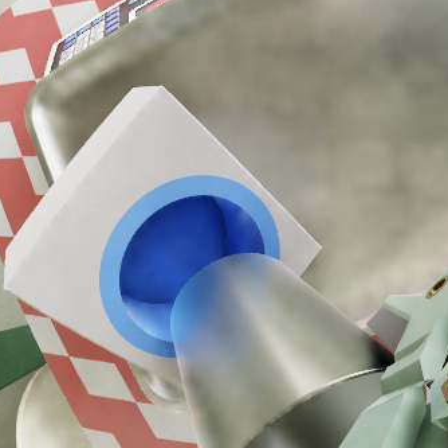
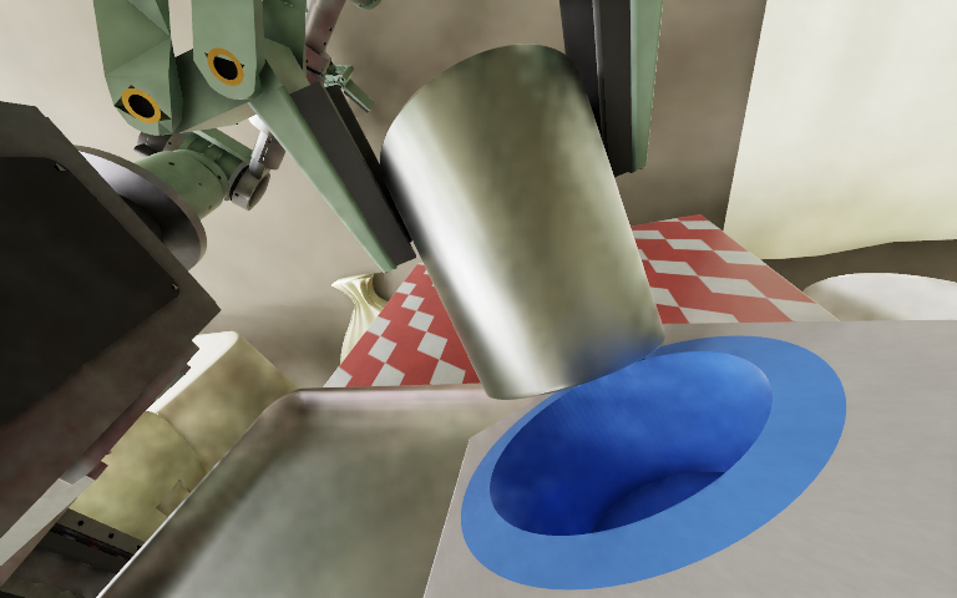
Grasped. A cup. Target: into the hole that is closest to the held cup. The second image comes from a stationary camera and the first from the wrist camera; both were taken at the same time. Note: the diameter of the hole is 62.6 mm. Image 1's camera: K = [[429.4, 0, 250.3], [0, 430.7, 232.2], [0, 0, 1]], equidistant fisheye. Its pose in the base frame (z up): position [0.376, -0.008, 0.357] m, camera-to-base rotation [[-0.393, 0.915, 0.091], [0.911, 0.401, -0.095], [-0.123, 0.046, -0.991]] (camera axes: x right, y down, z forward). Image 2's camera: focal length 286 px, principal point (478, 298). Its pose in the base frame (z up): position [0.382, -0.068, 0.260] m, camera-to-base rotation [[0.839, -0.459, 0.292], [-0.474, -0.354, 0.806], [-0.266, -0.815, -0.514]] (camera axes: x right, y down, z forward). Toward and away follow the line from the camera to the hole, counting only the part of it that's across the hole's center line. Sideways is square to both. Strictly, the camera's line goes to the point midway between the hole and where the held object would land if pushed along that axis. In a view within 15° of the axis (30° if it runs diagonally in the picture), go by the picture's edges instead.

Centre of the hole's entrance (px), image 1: (196, 273)
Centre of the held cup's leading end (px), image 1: (236, 313)
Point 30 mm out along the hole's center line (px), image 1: (231, 306)
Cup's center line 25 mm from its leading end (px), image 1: (260, 352)
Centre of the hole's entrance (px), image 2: (602, 419)
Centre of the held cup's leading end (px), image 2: (568, 362)
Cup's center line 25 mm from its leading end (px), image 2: (537, 287)
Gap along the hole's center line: 11 mm
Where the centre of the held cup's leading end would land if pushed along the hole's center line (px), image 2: (588, 394)
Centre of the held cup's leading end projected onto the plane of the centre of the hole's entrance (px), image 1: (223, 301)
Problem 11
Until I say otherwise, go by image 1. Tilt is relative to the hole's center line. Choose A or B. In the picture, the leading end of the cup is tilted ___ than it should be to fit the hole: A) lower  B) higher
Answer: B
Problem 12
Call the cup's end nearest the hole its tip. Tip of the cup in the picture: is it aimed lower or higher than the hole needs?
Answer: higher
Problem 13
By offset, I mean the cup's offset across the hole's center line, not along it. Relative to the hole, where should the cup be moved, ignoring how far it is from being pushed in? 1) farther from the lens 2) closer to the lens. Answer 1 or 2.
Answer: 2
